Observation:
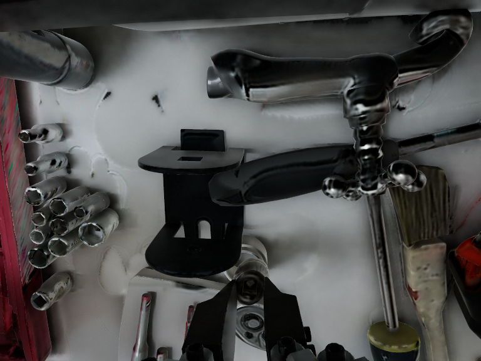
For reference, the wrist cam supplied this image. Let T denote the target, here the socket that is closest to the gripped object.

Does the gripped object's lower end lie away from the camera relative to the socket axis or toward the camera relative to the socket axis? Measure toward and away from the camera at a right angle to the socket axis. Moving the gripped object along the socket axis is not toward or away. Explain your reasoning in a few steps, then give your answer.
Leading end at [251, 275], socket at [244, 268]
Gap along the axis ≈ 10.6 mm
Pushed straight in, it lands at [252, 265]
Its miss has a component of 3.3 px toward the camera
Scale that way ≈ 1.55 px/mm
Offset = 3.3 / 1.55 = 2.1 mm
Answer: toward
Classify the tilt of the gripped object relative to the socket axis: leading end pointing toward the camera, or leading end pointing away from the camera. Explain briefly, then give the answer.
If it were straight, the gripped object would be seen about 30° from end-on
It's seen about 19° from end-on
Its rear end leans 30 - 19 = 11° toward the camera, so its leading end points away from the camera
Answer: away
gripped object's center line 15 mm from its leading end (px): [250, 285]
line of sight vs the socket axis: 29°
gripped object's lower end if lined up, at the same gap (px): [243, 278]
